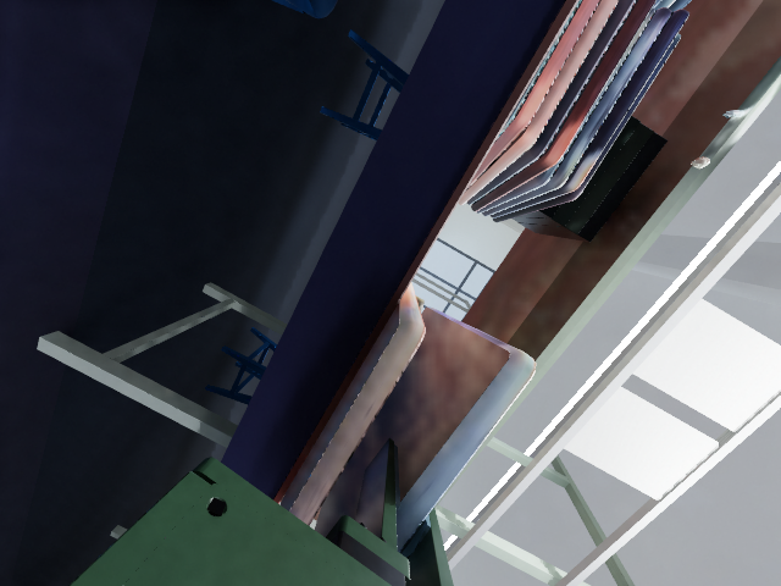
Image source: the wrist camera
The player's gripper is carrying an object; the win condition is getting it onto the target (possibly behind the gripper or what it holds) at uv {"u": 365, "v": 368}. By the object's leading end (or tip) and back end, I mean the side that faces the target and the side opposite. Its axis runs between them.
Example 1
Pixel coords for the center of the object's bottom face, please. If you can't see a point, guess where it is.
[389, 393]
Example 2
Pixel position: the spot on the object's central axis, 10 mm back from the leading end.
[398, 400]
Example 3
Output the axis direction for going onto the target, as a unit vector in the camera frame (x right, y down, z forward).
[-0.87, -0.49, -0.05]
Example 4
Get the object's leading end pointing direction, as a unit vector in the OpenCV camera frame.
[-0.80, -0.60, -0.02]
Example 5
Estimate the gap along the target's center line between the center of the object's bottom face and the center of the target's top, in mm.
30 mm
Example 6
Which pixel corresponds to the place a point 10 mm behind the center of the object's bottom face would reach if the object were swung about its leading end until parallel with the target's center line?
[398, 398]
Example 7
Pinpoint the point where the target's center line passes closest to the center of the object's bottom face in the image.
[392, 383]
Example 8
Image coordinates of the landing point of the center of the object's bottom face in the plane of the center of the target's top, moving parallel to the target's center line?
[361, 378]
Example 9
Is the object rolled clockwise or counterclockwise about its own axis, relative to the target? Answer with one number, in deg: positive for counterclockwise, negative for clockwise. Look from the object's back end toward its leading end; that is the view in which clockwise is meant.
-8
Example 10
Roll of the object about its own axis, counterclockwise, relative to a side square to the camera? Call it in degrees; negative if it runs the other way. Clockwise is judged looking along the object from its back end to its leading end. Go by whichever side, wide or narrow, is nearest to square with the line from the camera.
16
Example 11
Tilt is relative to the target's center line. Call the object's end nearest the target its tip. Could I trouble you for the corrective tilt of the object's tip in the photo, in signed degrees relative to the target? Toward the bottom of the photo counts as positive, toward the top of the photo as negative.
+7°
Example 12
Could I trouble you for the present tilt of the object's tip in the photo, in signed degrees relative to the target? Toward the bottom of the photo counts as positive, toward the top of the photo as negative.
-7°
